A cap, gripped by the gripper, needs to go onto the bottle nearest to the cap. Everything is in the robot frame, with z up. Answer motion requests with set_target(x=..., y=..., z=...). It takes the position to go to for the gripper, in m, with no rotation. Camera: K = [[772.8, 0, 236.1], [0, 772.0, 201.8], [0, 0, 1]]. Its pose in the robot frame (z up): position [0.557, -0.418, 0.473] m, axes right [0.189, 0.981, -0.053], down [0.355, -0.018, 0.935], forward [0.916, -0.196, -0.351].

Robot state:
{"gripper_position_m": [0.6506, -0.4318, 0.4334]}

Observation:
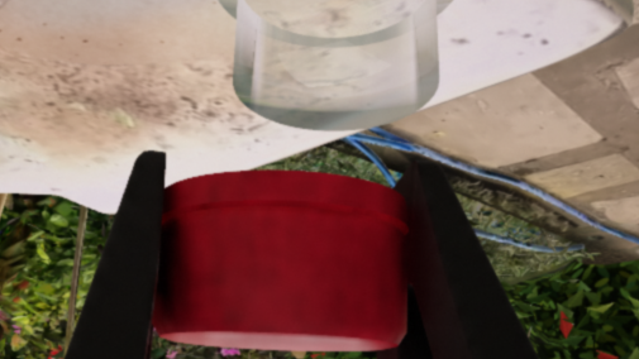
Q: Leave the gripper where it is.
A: set_target(x=0.6506, y=-0.4318, z=0.4334)
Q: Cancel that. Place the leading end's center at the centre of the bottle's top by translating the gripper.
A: set_target(x=0.6414, y=-0.4244, z=0.4216)
